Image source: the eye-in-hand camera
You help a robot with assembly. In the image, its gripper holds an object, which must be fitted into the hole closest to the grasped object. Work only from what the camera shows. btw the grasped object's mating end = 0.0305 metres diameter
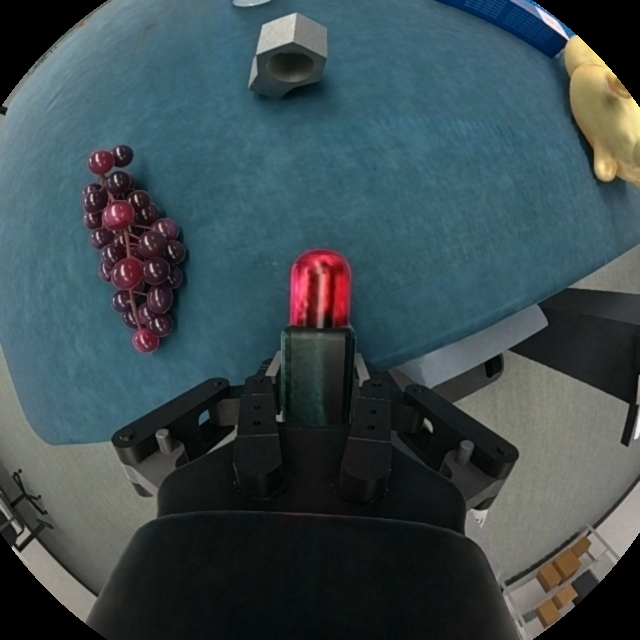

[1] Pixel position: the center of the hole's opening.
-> [290, 67]
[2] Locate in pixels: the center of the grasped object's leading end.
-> [322, 250]
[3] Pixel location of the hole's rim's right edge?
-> [315, 67]
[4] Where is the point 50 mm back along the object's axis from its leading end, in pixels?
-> [319, 345]
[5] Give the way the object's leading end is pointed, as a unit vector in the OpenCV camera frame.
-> [0.03, -0.99, -0.13]
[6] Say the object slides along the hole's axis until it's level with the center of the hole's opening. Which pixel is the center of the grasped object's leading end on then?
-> [323, 69]
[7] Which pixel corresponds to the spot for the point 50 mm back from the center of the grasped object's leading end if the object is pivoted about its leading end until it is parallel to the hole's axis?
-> [321, 345]
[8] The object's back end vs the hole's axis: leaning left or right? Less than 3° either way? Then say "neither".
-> neither
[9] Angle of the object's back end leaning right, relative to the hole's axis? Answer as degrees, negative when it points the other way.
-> -1
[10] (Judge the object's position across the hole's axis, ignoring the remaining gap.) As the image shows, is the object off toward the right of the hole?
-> Yes
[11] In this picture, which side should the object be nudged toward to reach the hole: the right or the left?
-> It should be nudged toward the left.
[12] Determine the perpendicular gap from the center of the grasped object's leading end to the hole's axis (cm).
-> 2.1 cm
